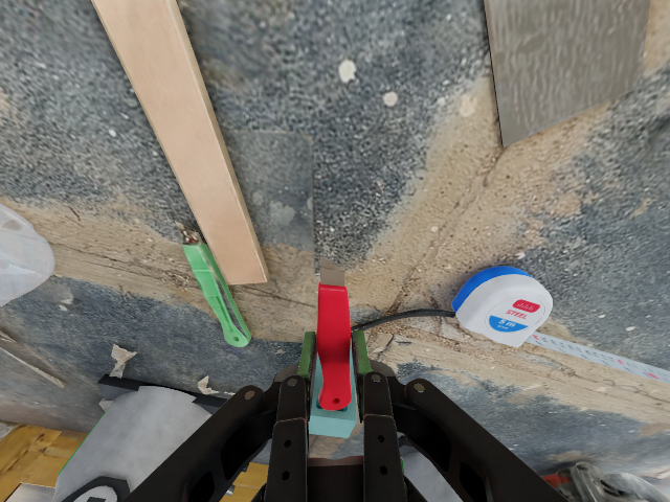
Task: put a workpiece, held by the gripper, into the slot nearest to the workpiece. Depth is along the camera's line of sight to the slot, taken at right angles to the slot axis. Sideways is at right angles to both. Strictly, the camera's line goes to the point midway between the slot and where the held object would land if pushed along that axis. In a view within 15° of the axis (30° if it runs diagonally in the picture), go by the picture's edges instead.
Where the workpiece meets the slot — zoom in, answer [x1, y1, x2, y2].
[270, 300, 430, 460]
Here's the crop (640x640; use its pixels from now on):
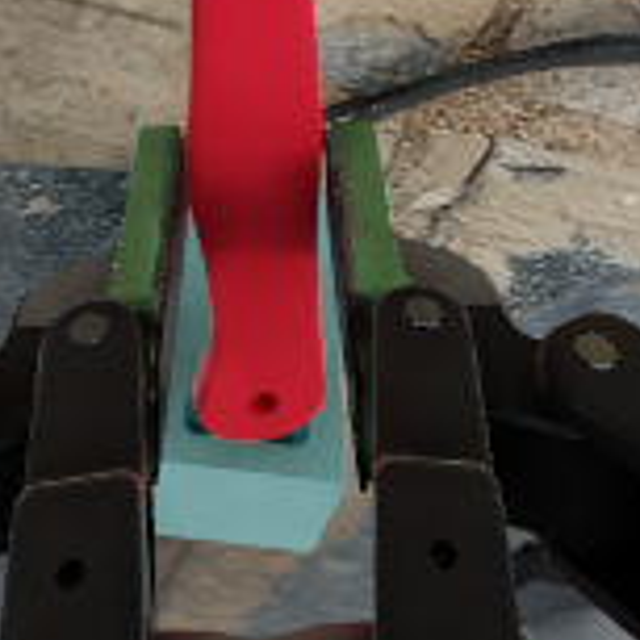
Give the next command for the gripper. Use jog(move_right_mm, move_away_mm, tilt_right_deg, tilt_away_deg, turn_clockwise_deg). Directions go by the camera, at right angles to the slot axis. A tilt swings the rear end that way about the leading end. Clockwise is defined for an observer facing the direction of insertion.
jog(-3.3, 6.3, 13, 1, 9)
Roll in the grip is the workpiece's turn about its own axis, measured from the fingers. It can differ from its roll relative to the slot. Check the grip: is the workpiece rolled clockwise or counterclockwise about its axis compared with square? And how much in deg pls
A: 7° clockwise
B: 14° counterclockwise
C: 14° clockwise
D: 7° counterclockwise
D
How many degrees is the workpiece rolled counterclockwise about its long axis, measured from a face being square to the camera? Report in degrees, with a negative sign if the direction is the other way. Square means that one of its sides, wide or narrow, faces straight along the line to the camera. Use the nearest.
+6
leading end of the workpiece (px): x=261, y=423
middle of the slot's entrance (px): x=247, y=415
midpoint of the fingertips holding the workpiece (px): x=257, y=183
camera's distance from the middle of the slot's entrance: 23.3 cm
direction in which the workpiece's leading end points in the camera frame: [0.02, 0.89, 0.46]
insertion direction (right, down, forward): [-0.19, 0.84, 0.51]
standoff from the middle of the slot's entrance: 13.1 mm
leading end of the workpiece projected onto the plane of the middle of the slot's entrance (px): x=249, y=453
